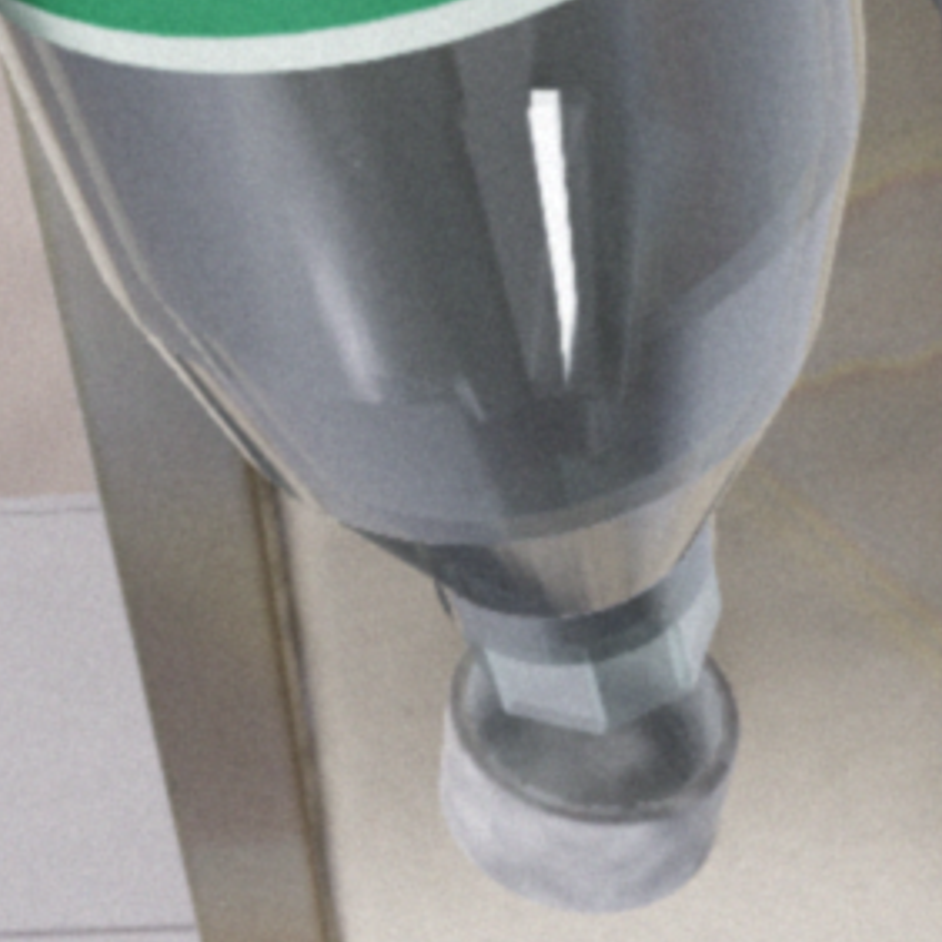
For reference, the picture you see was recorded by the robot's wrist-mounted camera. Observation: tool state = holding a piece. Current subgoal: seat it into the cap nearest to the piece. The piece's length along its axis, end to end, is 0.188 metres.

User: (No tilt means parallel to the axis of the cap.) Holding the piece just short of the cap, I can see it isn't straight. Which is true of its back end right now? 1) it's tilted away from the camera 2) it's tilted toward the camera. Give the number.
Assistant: 2
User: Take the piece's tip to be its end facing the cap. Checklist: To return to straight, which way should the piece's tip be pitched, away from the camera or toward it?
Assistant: The tip should be pitched 9° toward the camera.
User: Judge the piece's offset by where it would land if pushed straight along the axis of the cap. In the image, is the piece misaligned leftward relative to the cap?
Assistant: Yes
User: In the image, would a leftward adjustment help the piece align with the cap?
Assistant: No
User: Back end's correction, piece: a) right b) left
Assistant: a
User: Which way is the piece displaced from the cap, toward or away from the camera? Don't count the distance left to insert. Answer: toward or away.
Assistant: toward
